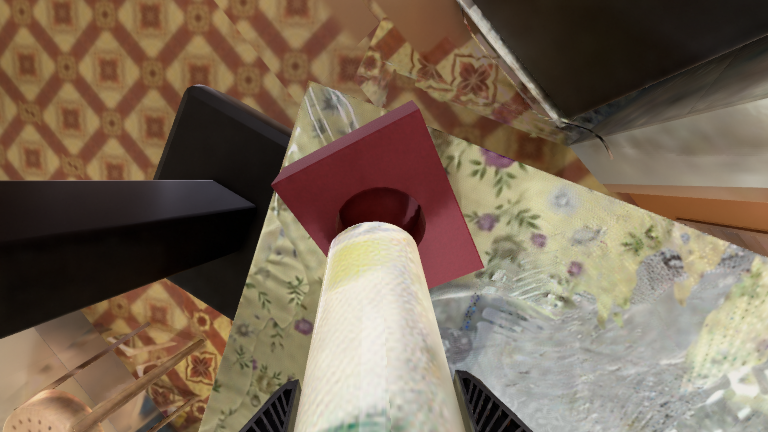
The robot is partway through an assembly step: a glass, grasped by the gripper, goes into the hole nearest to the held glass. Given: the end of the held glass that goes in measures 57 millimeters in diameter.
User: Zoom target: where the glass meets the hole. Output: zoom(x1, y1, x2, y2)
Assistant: zoom(160, 62, 530, 432)
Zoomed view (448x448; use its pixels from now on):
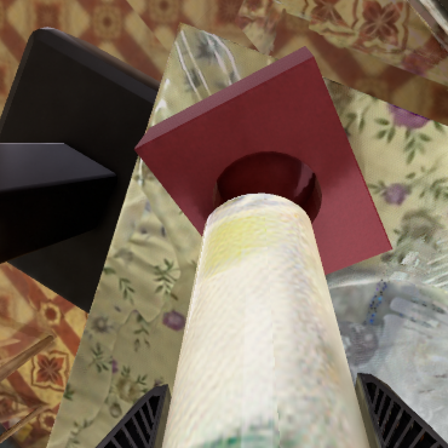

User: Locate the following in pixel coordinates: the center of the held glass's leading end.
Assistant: [258, 229]

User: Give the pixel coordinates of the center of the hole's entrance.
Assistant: [267, 201]

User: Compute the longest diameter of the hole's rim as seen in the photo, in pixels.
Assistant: 109

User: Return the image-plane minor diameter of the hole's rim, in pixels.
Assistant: 92

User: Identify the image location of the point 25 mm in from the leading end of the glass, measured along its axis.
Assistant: [259, 269]

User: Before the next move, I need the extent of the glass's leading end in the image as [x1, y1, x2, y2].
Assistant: [207, 192, 308, 261]

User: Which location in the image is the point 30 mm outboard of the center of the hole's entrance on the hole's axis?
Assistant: [269, 237]

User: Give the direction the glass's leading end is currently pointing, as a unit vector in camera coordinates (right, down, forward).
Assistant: [-0.05, -0.65, 0.76]

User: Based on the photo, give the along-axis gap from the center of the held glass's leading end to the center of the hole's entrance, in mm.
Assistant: 9

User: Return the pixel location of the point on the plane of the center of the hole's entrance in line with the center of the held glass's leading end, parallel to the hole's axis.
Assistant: [258, 219]

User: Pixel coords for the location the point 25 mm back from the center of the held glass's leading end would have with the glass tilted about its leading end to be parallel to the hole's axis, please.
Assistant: [258, 263]

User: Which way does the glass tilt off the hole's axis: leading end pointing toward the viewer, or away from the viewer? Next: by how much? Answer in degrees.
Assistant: 10° toward

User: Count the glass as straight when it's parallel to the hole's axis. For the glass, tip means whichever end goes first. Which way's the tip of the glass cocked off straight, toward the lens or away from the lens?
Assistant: Toward

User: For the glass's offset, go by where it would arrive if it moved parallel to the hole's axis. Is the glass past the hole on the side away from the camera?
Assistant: Yes

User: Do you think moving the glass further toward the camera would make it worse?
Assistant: No
